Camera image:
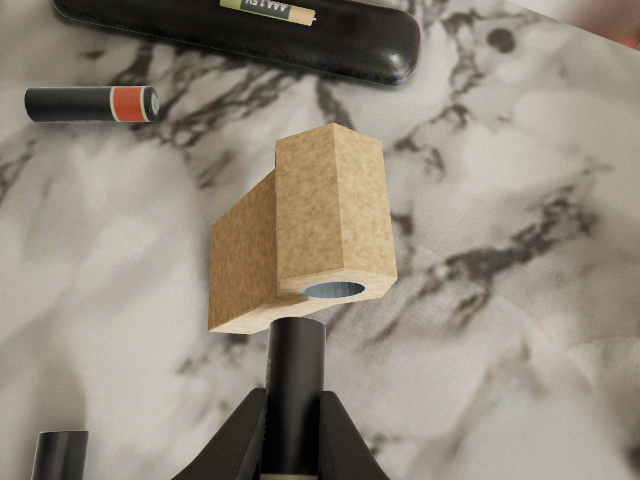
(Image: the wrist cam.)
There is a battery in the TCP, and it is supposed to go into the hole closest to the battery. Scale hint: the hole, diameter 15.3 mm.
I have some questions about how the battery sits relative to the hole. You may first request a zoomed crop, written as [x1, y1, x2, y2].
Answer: [140, 170, 450, 480]
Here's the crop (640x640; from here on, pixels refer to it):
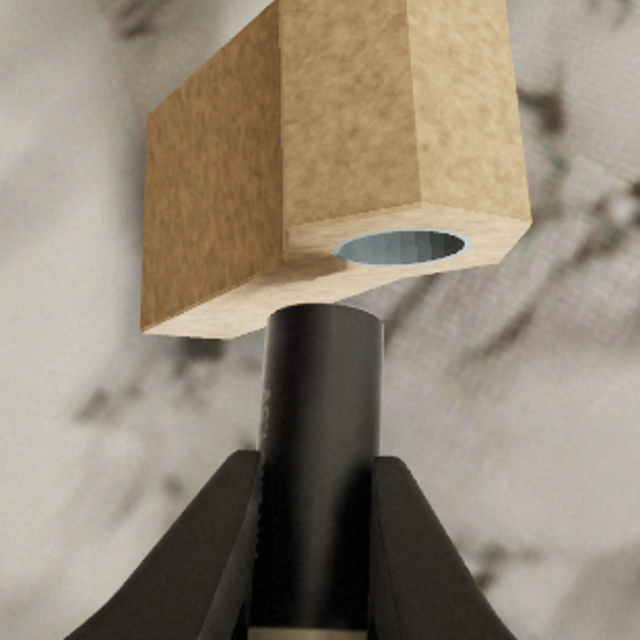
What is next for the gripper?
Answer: Tilt the battery's back end 4.8° to the right and 6.1° further from the camera, pivoting on its leading end. Move the battery 10 mm to the right and 2 mm nearer to the camera. Then guide it straight in.
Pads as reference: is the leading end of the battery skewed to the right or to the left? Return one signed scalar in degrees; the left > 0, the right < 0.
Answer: 0.2
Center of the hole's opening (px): (401, 248)
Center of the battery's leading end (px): (325, 319)
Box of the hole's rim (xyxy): [338, 230, 465, 265]
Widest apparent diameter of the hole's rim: 127 px
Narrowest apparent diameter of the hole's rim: 34 px
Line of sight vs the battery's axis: 72.8°
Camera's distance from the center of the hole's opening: 11.8 cm
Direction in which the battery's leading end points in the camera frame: [0.03, -0.89, 0.46]
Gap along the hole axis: 8 mm
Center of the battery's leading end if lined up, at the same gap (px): (406, 312)
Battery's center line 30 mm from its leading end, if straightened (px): (335, 593)
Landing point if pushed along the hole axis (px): (323, 256)
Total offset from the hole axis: 10 mm
